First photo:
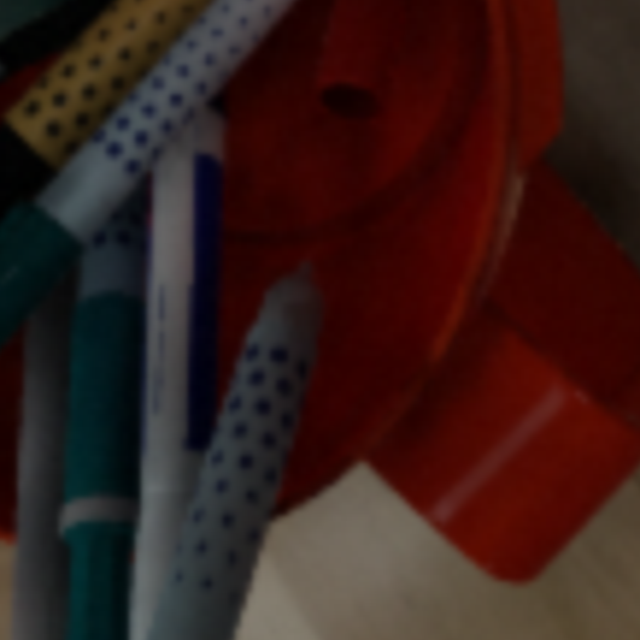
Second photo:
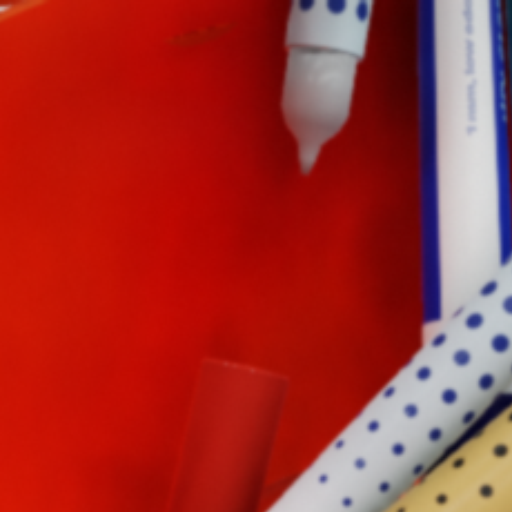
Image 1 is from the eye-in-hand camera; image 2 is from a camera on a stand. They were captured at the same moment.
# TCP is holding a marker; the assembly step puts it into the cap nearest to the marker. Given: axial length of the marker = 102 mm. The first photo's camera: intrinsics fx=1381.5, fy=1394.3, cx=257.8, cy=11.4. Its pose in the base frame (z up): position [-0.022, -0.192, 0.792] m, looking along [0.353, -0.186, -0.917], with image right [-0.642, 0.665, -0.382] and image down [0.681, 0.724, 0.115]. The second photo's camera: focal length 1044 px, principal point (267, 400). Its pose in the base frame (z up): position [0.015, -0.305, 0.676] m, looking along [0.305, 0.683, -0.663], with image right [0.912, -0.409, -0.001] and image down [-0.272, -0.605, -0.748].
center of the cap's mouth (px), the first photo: (349, 101)
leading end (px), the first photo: (309, 259)
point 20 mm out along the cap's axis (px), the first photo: (322, 214)
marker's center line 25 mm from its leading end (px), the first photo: (263, 405)
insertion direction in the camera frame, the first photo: [0.23, -0.78, 0.57]
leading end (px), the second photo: (304, 174)
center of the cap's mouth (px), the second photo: (245, 368)
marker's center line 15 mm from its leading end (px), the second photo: (323, 54)
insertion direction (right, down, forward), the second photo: [-0.23, 0.97, -0.03]
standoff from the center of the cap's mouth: 26.1 mm
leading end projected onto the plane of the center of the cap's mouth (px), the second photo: (258, 372)
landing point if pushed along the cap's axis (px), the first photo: (345, 109)
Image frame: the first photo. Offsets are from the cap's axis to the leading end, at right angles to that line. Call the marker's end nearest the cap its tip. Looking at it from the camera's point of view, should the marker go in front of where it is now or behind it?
front
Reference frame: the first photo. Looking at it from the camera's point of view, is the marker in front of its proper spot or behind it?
behind
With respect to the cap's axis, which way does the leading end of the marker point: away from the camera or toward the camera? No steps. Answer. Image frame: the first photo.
away
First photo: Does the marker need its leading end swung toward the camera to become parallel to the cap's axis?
yes
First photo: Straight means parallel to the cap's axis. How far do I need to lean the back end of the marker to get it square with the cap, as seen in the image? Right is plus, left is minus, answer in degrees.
3°
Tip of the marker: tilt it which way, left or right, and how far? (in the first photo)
3° to the left
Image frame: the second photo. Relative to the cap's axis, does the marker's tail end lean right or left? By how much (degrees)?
left, 4°
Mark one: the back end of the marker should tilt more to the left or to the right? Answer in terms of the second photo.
right
